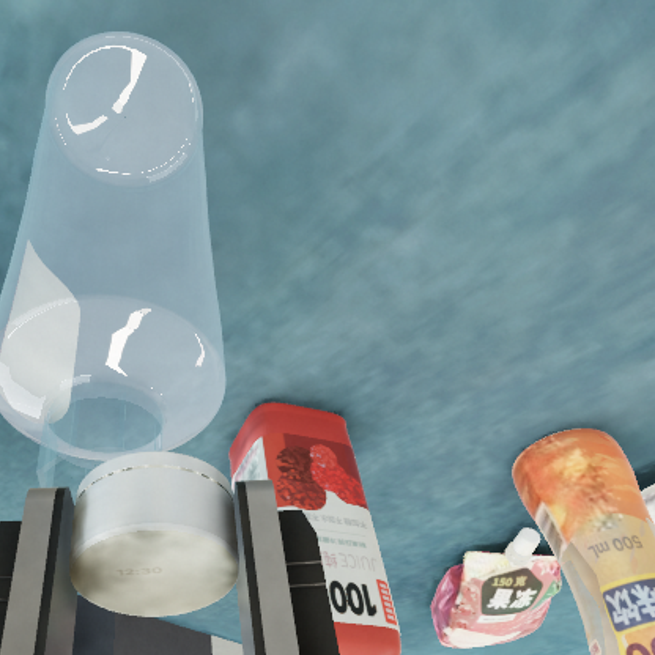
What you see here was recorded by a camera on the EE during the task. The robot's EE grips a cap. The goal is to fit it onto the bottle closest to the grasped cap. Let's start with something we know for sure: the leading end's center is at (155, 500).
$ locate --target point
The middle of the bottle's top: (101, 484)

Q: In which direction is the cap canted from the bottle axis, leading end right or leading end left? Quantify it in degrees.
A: 0°
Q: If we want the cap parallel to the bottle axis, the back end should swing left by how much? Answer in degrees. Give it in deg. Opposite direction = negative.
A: 0
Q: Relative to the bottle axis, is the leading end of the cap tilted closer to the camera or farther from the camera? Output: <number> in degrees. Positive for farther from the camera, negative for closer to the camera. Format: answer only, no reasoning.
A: 3
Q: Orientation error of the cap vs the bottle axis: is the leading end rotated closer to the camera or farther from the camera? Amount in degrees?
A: 3° farther
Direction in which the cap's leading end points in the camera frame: [-0.06, -0.72, 0.69]
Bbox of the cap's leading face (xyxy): [76, 450, 233, 543]
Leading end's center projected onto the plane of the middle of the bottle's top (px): (156, 483)
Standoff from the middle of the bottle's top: 4 mm
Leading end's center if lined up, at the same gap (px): (100, 502)
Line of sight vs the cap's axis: 54°
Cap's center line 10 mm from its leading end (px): (155, 543)
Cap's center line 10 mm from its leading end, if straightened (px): (155, 544)
